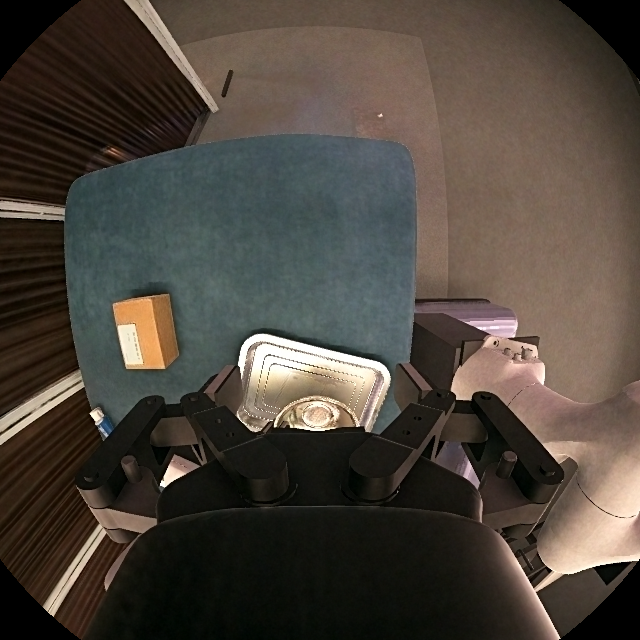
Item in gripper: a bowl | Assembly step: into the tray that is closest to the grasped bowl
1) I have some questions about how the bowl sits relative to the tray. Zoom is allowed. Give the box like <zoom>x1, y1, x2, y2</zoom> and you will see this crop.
<zoom>170, 240, 500, 570</zoom>
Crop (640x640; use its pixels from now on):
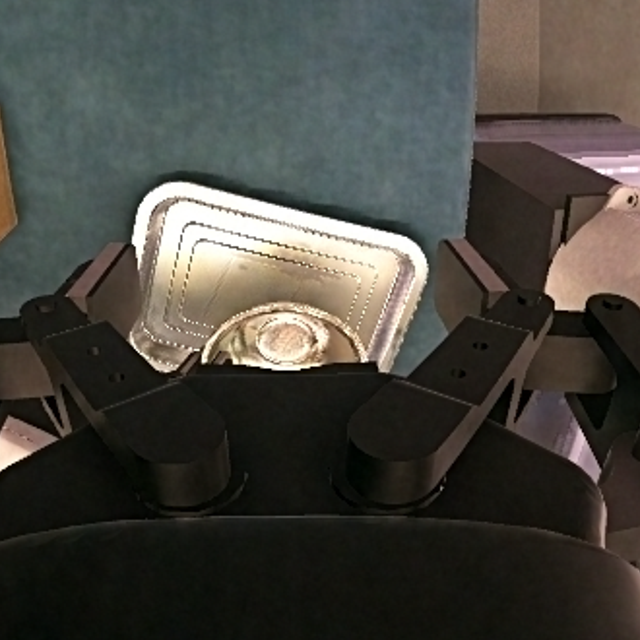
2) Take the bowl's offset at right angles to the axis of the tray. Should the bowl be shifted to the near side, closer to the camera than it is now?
Yes
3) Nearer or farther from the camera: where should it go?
nearer
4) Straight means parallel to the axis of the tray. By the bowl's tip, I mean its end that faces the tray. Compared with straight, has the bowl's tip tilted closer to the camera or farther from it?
Closer to the camera.
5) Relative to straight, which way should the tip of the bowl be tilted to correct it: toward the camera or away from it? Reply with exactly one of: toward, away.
away
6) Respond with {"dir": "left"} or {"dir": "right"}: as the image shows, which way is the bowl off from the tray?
{"dir": "right"}
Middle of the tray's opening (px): (268, 309)
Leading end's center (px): (285, 340)
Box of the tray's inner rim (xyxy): [126, 189, 423, 403]
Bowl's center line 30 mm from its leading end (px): (285, 363)
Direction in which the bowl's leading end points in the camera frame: [0.01, -0.30, 0.95]
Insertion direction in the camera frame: [-0.03, -0.21, 0.98]
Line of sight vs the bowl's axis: 37°
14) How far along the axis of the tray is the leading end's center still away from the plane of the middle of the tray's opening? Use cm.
Can't tell exactly from this far: about 0 to 3.3 cm. A closer look would settle it.
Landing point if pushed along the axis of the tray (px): (285, 332)
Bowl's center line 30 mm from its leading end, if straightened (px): (286, 360)
